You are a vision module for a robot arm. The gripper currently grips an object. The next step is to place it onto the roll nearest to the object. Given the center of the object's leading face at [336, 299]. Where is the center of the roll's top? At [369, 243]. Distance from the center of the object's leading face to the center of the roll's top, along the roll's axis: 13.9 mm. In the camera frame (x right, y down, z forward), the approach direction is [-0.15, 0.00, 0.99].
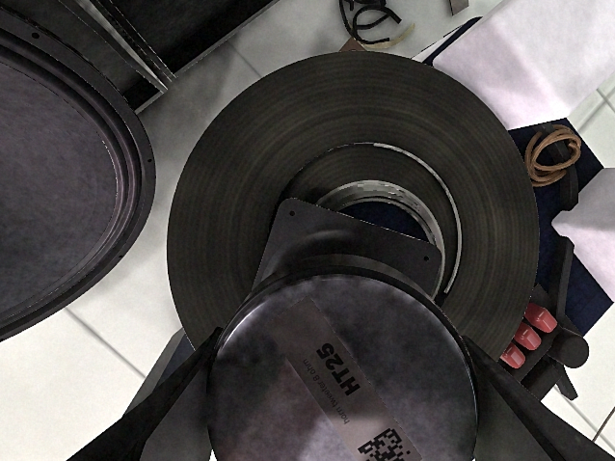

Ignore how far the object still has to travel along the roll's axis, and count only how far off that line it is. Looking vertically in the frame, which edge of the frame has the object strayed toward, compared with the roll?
The bottom edge

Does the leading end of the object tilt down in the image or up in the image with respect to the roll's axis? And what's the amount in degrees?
up, 0.4°

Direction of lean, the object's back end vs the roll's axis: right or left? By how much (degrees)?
left, 11.5°

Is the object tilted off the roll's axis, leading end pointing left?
no
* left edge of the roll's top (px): [165, 249]
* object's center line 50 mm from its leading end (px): [337, 345]
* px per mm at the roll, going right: 1.6
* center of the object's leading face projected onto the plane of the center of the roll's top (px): [331, 290]
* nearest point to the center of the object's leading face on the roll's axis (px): [377, 248]
